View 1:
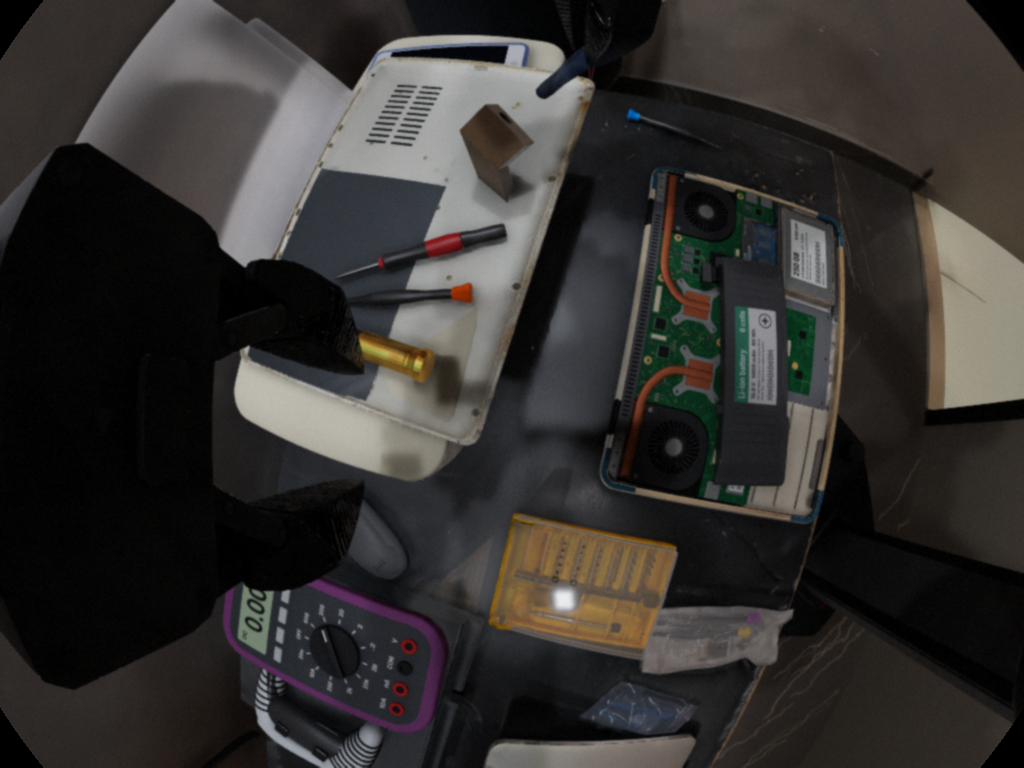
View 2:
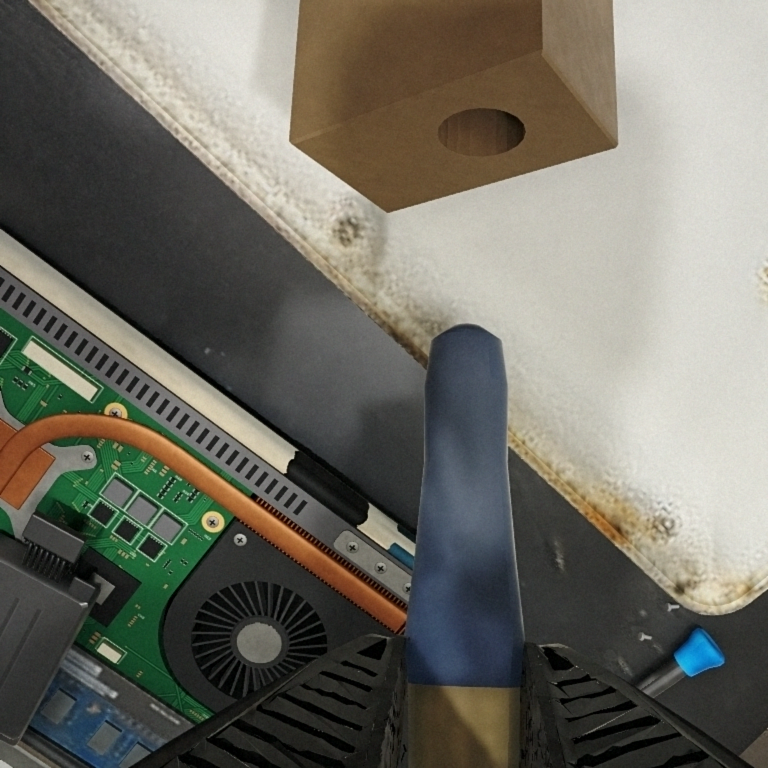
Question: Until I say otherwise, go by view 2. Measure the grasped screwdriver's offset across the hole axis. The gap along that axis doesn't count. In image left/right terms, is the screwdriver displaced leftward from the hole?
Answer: Yes
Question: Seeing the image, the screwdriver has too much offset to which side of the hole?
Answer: The left
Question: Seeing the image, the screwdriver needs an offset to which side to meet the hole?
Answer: The right
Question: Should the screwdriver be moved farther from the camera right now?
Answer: No
